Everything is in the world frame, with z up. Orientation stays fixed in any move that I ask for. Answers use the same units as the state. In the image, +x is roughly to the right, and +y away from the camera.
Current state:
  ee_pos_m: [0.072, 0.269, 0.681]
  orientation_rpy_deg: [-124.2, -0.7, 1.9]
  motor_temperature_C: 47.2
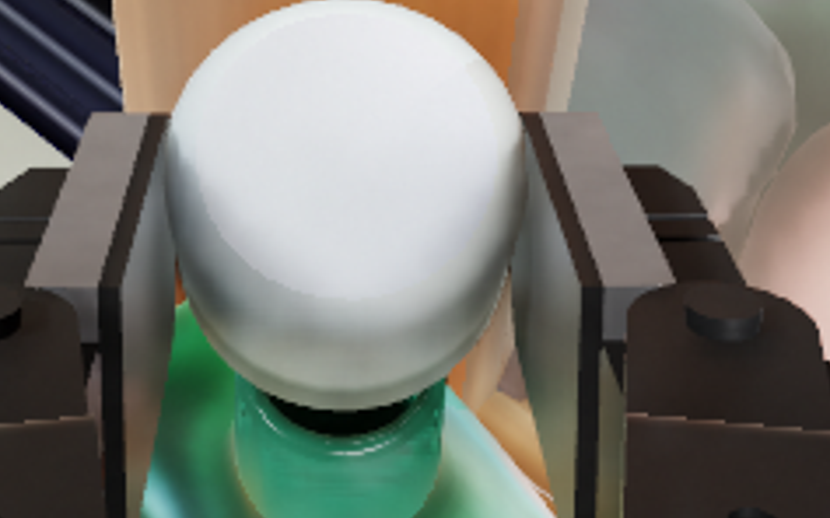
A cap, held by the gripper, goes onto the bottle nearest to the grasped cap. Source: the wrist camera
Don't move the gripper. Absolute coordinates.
[0.072, 0.269, 0.681]
